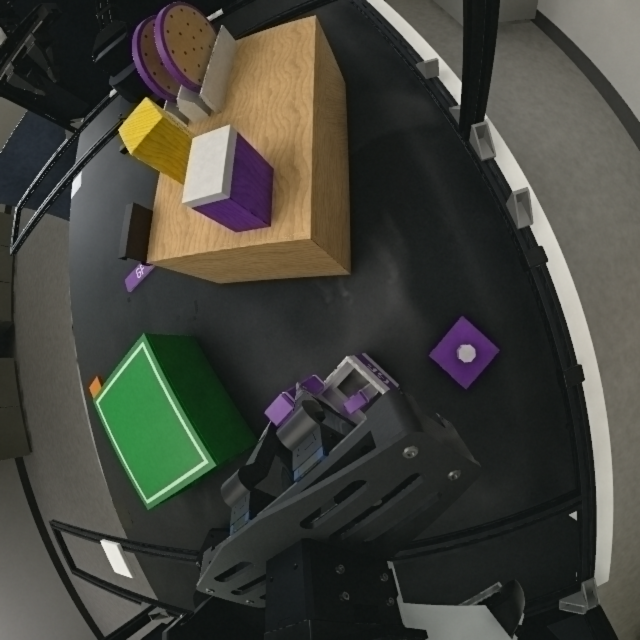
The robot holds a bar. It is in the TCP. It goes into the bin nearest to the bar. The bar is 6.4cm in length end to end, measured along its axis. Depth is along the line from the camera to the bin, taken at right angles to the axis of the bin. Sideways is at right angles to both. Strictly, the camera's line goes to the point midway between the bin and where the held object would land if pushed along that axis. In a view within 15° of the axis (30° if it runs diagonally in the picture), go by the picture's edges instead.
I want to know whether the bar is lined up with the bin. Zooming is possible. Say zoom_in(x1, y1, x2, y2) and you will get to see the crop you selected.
zoom_in(240, 270, 450, 480)
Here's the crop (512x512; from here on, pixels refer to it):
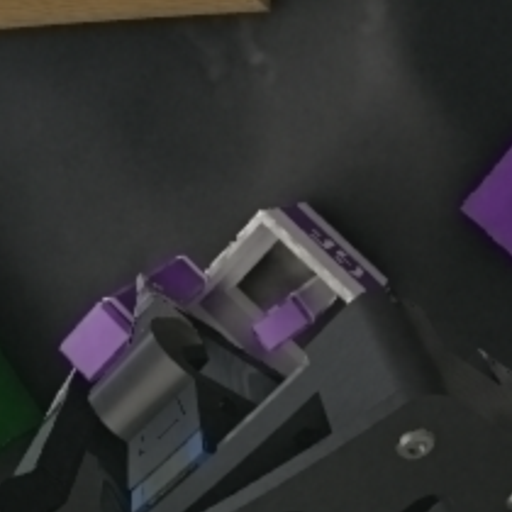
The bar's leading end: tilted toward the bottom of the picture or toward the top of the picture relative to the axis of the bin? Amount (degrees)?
up, 5°
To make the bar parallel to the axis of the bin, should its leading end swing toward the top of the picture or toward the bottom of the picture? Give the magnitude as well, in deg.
down, 5°
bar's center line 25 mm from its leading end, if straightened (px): [151, 297]
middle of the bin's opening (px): [265, 314]
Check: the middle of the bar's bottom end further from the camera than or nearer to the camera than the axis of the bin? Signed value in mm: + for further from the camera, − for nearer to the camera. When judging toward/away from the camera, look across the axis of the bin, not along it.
16.4
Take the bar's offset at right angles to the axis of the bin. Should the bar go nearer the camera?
Yes
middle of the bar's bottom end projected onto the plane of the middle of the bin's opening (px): [194, 280]
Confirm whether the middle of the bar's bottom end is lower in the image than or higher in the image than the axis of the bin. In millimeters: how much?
higher, 21.4 mm
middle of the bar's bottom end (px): [180, 286]
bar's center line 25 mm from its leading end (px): [151, 305]
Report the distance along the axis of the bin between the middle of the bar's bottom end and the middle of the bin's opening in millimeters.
Can't tell exactly from this far: probably 0 to 22 mm. A closer look would settle it.
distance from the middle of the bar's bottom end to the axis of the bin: 27.0 mm
